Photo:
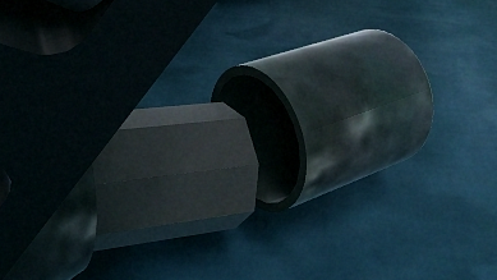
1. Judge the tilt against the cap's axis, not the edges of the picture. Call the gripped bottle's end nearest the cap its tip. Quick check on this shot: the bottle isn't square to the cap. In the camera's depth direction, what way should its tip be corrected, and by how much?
Away from the camera, 7°
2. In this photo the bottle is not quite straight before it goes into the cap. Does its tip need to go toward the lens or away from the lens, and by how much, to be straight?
Away from the lens, 7°
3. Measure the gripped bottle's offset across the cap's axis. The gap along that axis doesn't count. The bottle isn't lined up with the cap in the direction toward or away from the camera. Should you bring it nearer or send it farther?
Nearer
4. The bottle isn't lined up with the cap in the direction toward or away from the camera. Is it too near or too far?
Too far
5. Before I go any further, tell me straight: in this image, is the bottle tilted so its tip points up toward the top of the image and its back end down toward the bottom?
No
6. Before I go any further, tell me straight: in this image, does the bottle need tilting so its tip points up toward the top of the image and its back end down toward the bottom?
Yes
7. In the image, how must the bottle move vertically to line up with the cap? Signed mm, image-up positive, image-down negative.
+2.7 mm
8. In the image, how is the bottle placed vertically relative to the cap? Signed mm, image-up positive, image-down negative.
-2.7 mm
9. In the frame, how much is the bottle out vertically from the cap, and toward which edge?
2.7 mm, toward the bottom edge
